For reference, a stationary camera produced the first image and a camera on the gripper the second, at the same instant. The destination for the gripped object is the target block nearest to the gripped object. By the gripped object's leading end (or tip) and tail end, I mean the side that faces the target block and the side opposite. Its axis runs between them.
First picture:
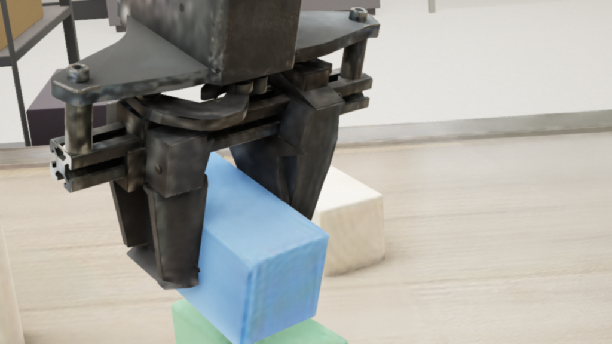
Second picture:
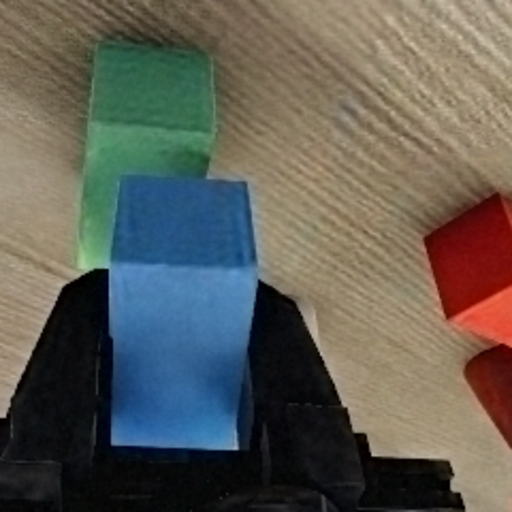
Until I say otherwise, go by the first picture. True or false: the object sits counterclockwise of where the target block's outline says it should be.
True.
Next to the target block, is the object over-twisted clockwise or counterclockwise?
counterclockwise
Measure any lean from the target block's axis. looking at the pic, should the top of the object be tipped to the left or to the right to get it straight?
left
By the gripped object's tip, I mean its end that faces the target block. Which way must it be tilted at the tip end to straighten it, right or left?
right
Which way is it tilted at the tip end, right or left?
left
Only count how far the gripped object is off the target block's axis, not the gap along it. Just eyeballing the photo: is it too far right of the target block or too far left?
It's too far left.
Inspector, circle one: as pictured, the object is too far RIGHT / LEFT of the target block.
Left
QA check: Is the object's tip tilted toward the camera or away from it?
The tip is tilted 11° away from the camera.
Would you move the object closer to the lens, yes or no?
No
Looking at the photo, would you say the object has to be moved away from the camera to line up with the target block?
Yes
